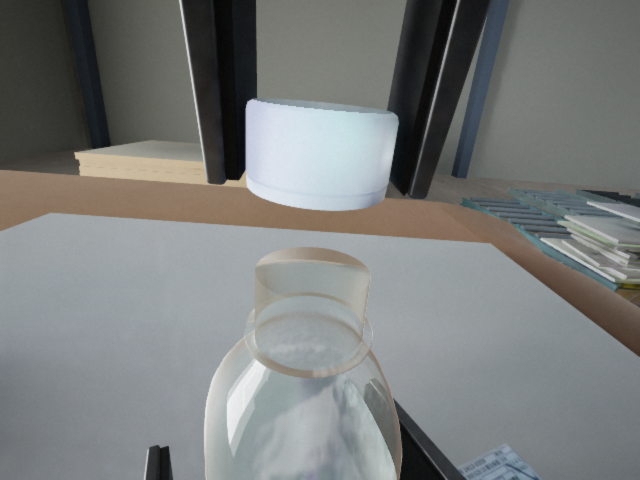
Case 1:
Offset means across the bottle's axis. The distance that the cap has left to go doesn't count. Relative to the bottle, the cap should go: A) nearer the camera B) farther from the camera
A
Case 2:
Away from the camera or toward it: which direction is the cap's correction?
Toward the camera.
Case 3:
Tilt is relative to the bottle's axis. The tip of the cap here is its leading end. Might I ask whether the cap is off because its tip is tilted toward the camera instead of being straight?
No
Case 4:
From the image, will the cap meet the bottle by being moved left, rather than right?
No
